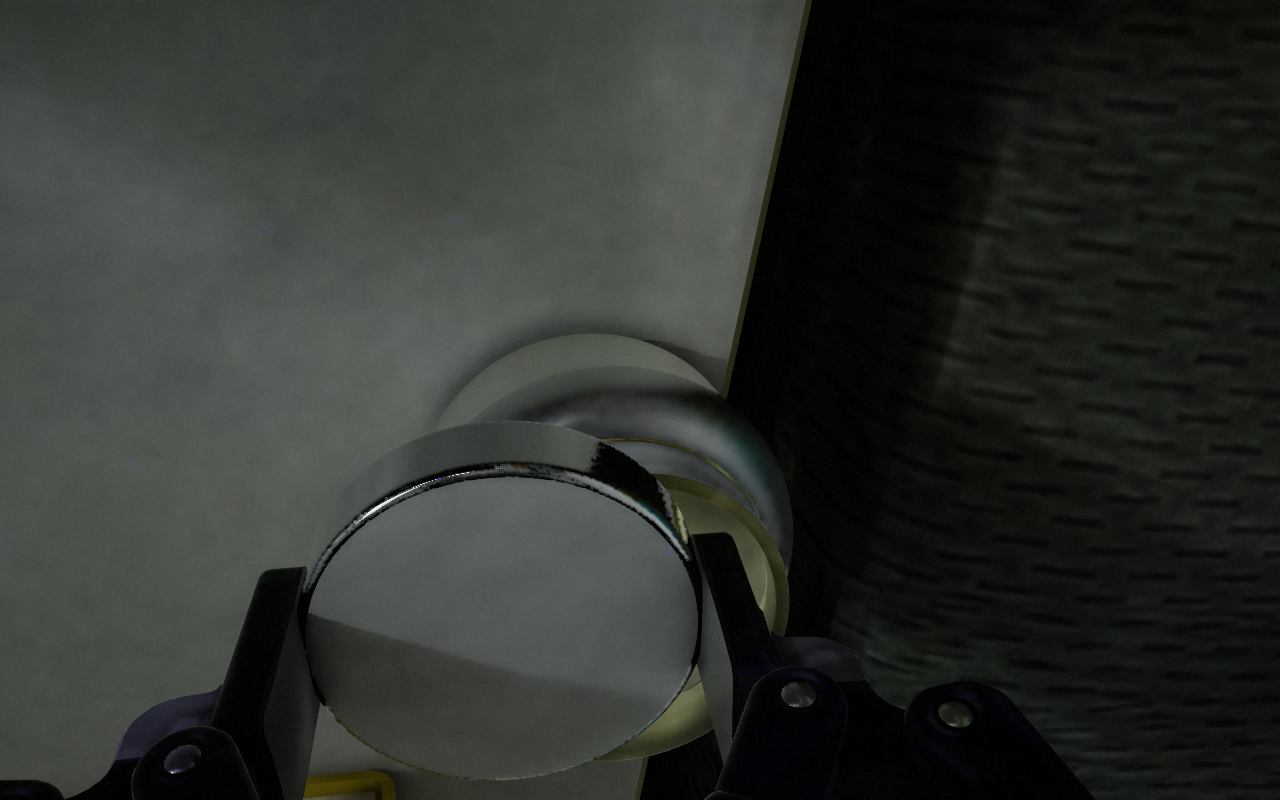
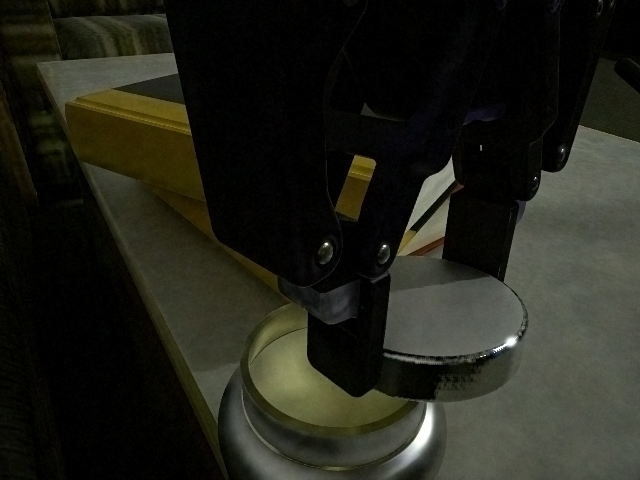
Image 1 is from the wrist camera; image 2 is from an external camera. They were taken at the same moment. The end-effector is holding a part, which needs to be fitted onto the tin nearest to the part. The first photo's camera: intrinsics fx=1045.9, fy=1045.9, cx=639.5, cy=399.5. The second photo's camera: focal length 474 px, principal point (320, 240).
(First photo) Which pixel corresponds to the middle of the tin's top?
(629, 627)

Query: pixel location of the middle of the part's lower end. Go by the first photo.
(506, 585)

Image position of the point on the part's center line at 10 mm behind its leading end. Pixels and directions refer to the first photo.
(506, 624)

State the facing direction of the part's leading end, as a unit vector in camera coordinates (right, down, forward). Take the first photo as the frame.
[-0.12, -0.48, 0.87]

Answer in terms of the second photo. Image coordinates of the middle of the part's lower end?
(416, 333)

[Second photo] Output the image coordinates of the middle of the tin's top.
(334, 352)

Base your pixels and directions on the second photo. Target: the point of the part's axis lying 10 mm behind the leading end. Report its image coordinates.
(418, 306)

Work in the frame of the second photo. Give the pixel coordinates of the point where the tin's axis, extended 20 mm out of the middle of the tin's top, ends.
(337, 303)

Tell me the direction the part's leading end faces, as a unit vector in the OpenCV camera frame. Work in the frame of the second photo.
[0.01, 0.92, 0.39]

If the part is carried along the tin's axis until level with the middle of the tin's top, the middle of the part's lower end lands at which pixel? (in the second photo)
(414, 346)

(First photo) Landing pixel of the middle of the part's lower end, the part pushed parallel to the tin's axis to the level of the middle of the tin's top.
(503, 567)

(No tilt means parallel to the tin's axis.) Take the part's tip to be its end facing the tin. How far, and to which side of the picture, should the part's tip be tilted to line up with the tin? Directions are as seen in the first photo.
5° to the left

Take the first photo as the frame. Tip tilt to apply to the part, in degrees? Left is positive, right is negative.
+5°

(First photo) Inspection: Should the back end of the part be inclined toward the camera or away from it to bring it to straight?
The back end should be inclined 6° toward the camera.

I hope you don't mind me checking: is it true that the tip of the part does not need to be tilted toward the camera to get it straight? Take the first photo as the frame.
Yes

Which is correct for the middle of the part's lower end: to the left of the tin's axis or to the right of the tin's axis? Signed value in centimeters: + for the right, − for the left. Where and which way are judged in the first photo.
-1.9

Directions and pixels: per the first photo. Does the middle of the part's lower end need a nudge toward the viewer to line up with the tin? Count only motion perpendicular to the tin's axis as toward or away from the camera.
No

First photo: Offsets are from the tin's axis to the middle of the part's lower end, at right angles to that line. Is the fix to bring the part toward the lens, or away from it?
Away from the lens, 18 mm.

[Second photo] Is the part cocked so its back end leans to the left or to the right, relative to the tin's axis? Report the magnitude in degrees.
3° left

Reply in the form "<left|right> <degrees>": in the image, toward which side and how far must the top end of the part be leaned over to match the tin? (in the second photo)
right 3
